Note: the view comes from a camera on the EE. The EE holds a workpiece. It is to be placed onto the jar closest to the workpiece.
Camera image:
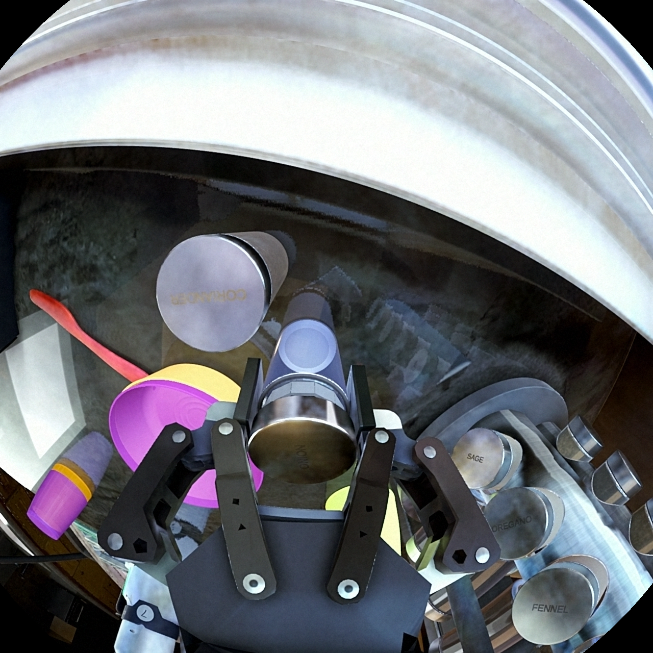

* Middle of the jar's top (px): (303, 427)
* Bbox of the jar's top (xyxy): [260, 392, 345, 457]
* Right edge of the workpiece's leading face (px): (354, 434)
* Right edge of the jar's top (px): (346, 429)
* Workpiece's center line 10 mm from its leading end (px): (302, 451)
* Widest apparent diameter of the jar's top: 85 px
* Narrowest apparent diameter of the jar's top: 64 px
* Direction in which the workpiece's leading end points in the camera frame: [-0.03, -0.45, 0.89]
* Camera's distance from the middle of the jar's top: 12.6 cm
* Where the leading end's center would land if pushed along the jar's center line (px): (303, 427)
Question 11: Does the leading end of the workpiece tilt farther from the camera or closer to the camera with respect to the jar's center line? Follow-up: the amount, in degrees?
Closer, 7 degrees
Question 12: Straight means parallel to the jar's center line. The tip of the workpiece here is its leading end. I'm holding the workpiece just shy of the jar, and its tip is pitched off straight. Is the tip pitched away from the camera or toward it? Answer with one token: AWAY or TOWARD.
TOWARD
